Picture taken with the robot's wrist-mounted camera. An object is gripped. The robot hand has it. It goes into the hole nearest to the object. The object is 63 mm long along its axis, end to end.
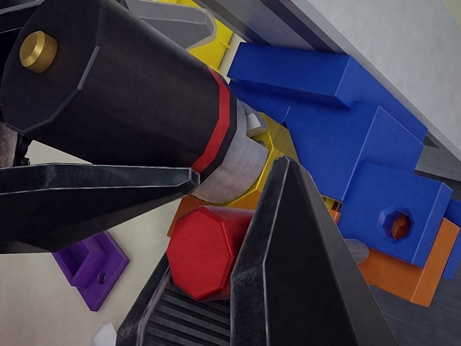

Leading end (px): (364, 252)
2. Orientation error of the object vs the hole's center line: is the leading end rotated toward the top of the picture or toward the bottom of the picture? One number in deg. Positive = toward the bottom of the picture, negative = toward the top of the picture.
-10
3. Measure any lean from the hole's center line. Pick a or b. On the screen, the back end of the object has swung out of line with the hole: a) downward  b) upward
a
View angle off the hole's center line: 26 degrees
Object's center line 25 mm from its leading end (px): (313, 252)
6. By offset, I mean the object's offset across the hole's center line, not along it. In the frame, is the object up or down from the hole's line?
It's down from the line in the frame.
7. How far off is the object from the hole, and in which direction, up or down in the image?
9.8 mm down
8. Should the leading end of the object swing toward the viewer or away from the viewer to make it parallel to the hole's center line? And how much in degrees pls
Toward, 4 degrees
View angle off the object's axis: 26 degrees
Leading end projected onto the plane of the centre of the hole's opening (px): (374, 256)
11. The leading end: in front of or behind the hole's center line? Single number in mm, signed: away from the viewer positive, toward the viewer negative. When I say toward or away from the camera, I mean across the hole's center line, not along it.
1.3
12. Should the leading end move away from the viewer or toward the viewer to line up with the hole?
Toward
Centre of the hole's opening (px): (394, 224)
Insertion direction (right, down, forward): [0.62, 0.28, 0.73]
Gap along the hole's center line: 6.1 mm
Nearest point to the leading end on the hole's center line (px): (385, 218)
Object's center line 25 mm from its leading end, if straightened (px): (314, 232)
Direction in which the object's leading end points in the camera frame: [0.63, 0.11, 0.77]
